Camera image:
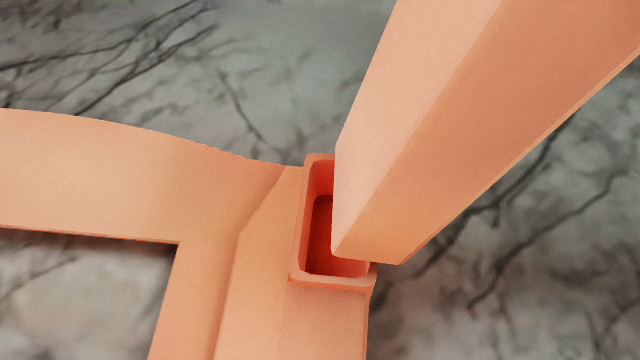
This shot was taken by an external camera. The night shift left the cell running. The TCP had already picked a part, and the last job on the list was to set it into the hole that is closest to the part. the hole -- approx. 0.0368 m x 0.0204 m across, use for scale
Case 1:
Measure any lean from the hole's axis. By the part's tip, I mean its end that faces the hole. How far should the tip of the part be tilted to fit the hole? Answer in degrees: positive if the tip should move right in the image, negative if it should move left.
+13°
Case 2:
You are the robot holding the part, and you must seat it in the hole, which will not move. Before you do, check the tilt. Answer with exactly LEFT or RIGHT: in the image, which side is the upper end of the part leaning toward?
RIGHT
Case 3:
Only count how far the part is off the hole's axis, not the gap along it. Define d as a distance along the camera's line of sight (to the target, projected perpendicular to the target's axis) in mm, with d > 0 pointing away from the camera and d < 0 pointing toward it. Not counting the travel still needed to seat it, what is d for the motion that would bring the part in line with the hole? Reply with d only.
-2.1
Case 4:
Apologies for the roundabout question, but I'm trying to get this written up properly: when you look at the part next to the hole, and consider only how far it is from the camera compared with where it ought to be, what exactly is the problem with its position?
It's too far from the camera
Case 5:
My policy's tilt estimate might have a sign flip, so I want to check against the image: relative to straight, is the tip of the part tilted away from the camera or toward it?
The tip is tilted toward the camera.
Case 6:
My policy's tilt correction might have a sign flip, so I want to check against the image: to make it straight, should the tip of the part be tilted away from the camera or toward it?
The tip should be tilted away from the camera.
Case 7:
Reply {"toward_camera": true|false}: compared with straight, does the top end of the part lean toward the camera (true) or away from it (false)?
{"toward_camera": false}
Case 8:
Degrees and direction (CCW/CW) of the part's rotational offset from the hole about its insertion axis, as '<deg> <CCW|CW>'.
3 CCW
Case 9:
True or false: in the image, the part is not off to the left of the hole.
True
